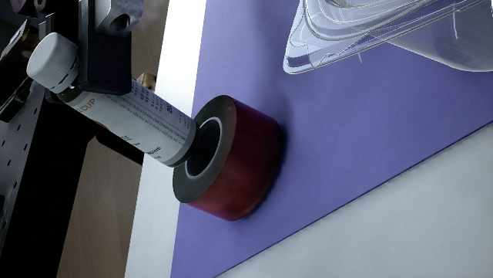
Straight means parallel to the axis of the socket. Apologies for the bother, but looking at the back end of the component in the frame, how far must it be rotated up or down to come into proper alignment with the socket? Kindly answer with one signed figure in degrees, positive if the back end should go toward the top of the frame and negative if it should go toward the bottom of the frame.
-8°

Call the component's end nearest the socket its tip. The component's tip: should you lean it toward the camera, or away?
toward

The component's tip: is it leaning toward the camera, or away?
away

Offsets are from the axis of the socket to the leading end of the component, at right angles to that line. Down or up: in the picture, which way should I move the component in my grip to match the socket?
up

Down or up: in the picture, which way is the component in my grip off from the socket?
down

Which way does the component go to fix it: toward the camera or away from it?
Toward the camera, 4 mm.

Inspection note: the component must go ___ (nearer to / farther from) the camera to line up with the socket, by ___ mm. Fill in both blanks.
Nearer to, 4 mm
